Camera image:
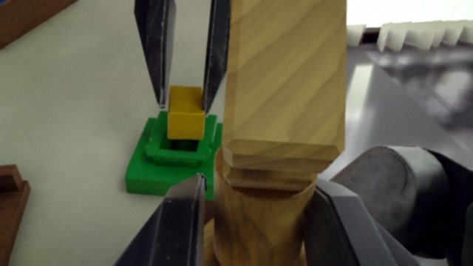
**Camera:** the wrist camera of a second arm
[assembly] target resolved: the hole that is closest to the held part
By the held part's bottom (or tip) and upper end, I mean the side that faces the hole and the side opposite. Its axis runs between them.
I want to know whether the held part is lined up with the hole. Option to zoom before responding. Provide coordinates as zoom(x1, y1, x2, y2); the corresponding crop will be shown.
zoom(120, 90, 220, 190)
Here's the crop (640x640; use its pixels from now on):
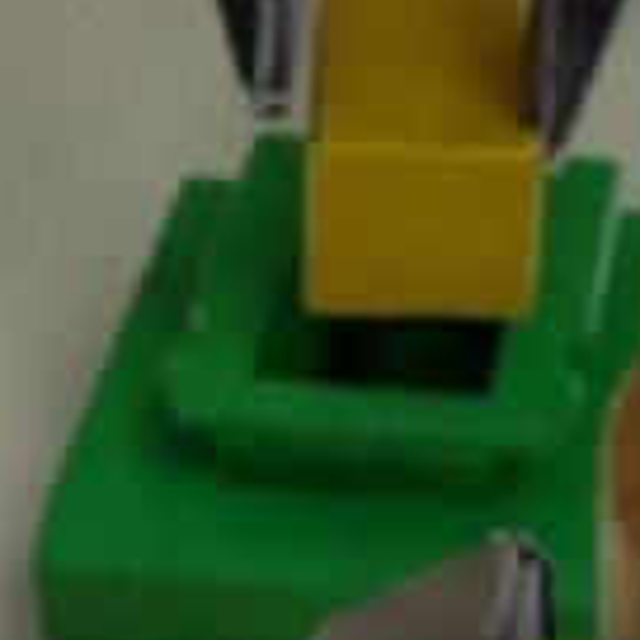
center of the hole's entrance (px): (401, 271)
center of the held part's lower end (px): (417, 221)
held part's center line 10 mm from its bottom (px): (422, 105)
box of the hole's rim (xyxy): [244, 158, 542, 399]
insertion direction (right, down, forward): [-0.04, 0.79, 0.61]
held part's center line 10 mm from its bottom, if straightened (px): (411, 109)
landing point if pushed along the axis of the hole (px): (418, 261)
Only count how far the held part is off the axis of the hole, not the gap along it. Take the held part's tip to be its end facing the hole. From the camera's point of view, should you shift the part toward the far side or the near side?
The near side
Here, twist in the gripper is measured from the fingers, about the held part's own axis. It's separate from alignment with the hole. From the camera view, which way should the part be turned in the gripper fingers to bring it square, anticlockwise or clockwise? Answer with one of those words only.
clockwise
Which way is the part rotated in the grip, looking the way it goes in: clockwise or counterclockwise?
counterclockwise
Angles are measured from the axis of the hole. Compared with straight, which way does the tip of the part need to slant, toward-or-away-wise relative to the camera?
Away from the camera
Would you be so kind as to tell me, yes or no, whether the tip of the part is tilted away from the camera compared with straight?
No
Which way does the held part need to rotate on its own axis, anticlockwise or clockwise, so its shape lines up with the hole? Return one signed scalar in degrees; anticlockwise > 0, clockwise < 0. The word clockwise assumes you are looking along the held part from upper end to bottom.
-10
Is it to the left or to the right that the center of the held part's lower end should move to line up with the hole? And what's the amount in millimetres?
1.3 mm left
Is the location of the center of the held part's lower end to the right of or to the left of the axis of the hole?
right
